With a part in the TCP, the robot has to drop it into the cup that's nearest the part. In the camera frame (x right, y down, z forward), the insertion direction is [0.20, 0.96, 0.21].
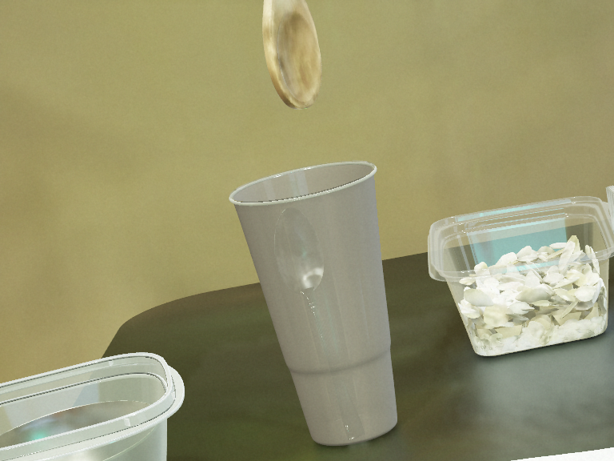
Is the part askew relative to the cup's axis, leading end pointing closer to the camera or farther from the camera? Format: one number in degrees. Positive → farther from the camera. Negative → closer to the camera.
-1
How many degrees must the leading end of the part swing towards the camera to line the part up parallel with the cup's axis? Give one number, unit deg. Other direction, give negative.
-1
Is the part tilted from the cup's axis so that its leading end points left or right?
Left
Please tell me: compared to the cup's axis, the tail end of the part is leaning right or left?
Right
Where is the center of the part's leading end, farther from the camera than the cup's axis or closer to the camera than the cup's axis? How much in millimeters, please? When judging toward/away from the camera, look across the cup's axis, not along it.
Unclear from this view: somewhere between 14 mm closer and 1 mm farther. A closer look or another angle would help.
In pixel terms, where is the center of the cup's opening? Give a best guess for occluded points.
[302, 180]
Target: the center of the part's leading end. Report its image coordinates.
[302, 108]
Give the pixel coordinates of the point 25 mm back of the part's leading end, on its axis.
[297, 70]
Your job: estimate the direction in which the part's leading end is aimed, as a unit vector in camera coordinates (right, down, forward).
[0.14, 0.97, 0.19]
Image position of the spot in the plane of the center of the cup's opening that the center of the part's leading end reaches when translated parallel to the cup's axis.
[317, 179]
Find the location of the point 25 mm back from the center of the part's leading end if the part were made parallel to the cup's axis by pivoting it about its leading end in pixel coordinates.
[295, 70]
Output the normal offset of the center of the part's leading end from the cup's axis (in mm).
11
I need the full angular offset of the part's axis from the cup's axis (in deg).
4
